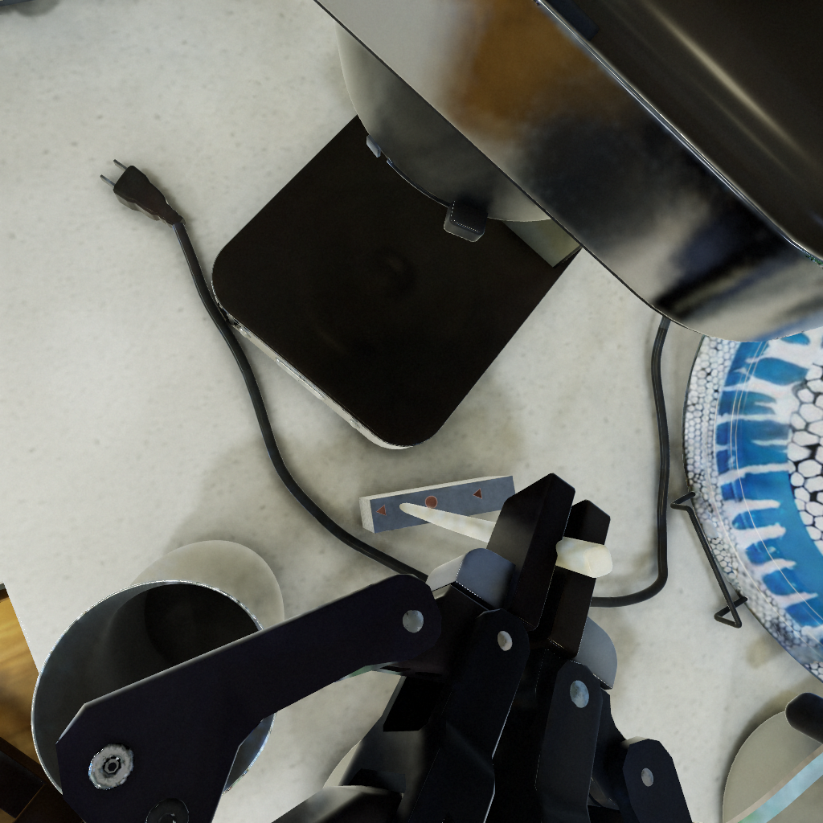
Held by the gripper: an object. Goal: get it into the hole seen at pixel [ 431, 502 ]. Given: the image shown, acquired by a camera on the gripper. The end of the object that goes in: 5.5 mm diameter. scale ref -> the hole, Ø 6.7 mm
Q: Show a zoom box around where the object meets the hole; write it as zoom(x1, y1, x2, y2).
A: zoom(340, 450, 460, 570)
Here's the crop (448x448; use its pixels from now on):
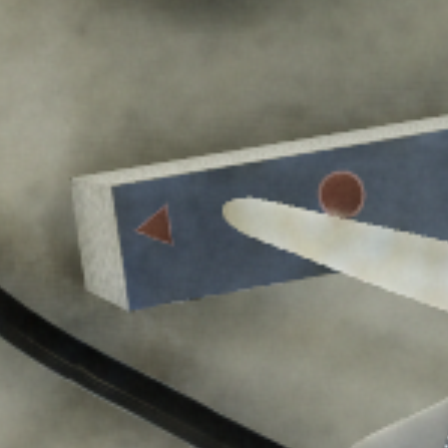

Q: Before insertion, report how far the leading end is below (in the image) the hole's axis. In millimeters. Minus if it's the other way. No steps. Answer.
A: 2

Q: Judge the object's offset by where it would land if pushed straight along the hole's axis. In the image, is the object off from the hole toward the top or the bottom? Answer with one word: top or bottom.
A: bottom

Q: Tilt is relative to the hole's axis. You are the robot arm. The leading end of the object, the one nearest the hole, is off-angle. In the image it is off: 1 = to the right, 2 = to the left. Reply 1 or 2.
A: 1

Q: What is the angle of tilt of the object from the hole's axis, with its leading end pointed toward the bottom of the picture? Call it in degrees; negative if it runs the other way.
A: -0.7
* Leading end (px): [229, 210]
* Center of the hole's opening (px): [341, 194]
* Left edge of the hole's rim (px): [321, 194]
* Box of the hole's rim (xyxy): [321, 173, 361, 216]
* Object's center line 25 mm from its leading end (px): [260, 218]

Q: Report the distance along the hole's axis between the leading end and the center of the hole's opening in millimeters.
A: Hard to tell when looking along the axis: probably 0 to 22 mm. A side view would help.
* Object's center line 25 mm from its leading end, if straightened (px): [265, 216]
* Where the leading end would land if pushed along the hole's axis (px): [215, 207]
